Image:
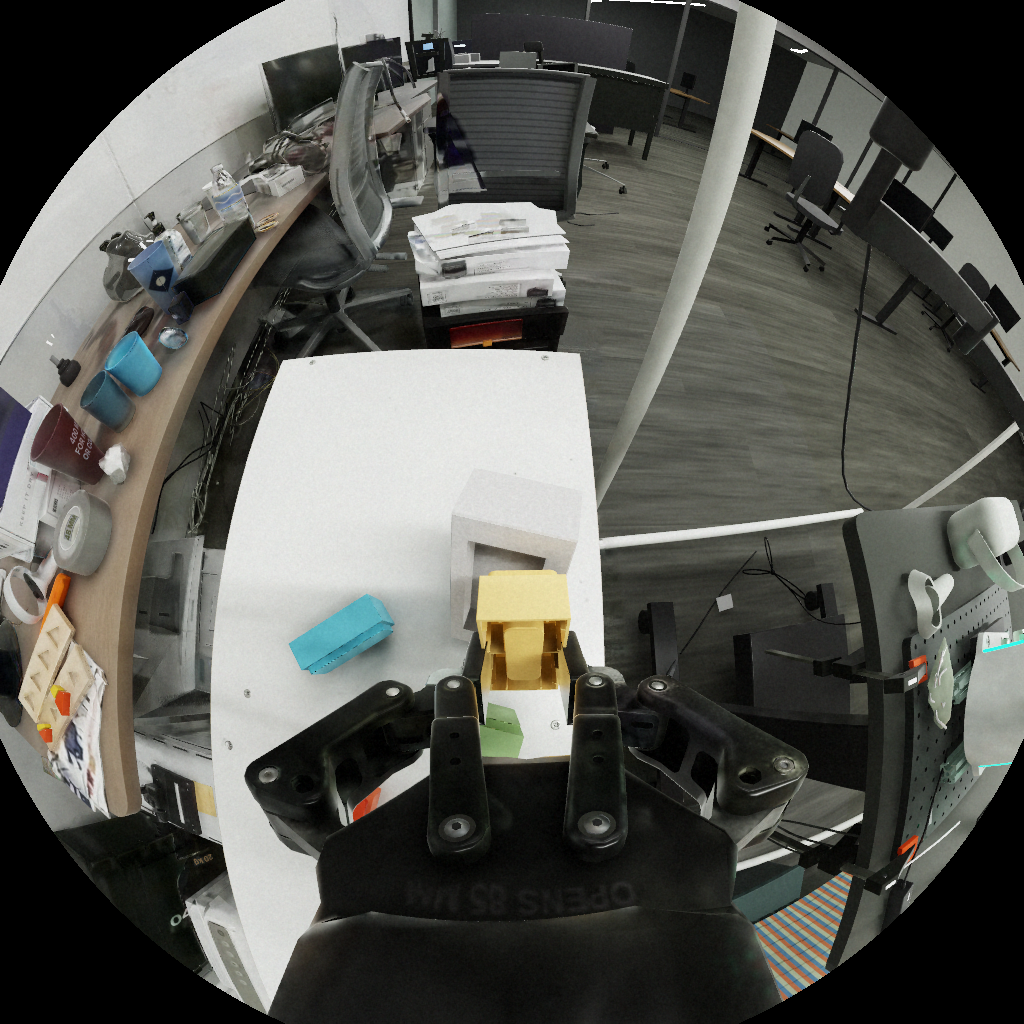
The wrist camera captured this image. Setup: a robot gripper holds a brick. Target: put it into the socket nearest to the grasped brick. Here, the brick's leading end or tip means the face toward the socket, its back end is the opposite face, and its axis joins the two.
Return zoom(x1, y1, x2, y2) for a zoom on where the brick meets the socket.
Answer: zoom(390, 460, 660, 730)
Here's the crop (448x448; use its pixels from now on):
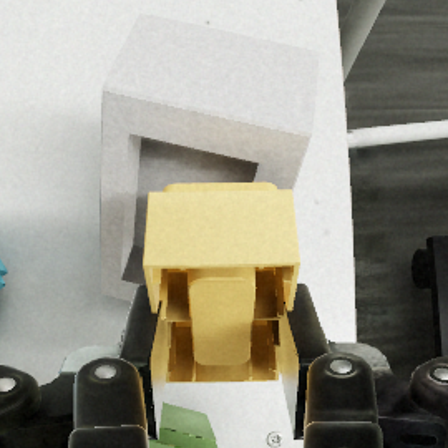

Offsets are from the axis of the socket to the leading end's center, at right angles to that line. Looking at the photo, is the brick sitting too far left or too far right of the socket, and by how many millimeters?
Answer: Too far right, 11.6 mm

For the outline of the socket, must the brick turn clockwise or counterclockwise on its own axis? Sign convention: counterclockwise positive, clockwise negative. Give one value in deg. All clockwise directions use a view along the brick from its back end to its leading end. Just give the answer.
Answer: -8

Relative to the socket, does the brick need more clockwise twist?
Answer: Yes.
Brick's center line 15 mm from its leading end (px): (221, 302)
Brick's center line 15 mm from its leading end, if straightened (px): (209, 300)
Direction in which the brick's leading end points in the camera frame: [0.00, -0.66, 0.75]
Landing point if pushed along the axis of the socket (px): (224, 235)
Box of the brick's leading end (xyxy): [161, 180, 278, 306]

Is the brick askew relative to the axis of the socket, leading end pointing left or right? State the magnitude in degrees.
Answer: Left, 11°
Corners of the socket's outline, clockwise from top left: (128, 133), (262, 163), (222, 304), (120, 279)

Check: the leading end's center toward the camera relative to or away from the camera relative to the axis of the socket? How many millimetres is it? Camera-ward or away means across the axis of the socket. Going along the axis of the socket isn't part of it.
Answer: Toward, 2.9 mm

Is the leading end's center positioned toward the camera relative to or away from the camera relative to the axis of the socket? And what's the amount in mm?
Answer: Toward, 2.9 mm
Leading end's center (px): (220, 253)

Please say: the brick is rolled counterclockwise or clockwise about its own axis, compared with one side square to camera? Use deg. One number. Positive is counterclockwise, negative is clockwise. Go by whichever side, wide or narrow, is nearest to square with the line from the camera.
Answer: 0

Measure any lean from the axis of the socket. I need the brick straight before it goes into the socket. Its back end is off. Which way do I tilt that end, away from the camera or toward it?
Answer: Toward the camera.

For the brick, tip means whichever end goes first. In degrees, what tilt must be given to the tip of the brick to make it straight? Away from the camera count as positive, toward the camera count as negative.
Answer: +2°
